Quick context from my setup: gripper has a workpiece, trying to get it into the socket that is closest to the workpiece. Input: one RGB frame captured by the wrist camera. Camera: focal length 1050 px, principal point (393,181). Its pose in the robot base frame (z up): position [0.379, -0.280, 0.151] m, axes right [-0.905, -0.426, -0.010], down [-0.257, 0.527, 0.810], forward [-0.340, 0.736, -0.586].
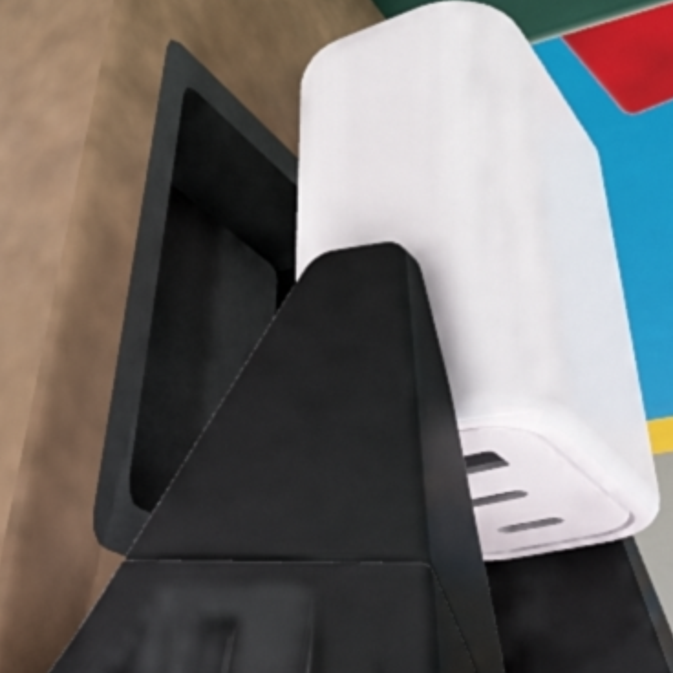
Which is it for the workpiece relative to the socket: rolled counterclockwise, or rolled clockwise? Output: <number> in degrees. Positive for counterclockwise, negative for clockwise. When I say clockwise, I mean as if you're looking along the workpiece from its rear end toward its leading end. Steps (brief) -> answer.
Across its leading end, its midline runs from (361,153) to (367,526)
Matched to the socket, that would run from (361,153) to (367,526)
So it's rolled about 0°
So: 0

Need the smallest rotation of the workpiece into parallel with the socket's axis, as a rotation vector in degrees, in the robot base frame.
[-1, 1, -1]

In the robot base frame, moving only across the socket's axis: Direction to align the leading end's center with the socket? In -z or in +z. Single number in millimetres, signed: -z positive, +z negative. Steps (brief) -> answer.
Move down in the image ≈ 0.4 mm, along [-0.42, 0.32, 0.85]
Move away from the camera ≈ 2.3 mm, along [-0.68, 0.52, -0.53]
z: 0.4 × 0.85 + 2.3 × -0.53 = -0.9 mm
So: 0.9

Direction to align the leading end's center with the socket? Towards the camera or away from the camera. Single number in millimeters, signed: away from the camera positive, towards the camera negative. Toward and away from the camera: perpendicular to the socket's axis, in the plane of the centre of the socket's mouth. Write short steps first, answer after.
Leading end at (364,318), socket at (272,344)
Gap along the axis ≈ 15.2 mm
Pushed straight in, it lands at (262,343)
Its miss has a component of 9.2 px towards the camera
Scale that way ≈ 3.97 px/mm
Offset = 9.2 / 3.97 = 2.3 mm
So: 2.3

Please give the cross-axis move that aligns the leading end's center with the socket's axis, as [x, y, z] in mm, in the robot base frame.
[-1.7, 1.3, -0.9]

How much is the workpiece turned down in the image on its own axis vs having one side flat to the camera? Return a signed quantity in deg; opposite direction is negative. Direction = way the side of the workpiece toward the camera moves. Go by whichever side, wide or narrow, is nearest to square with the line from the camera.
-31

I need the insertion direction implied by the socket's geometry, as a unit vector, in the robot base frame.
[0.61, 0.79, 0.00]

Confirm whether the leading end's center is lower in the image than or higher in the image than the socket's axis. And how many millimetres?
higher, 0.4 mm

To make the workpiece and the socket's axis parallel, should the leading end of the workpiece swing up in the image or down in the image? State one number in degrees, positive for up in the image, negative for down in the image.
2
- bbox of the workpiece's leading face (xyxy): [278, 80, 439, 563]
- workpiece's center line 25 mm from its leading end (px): (551,265)
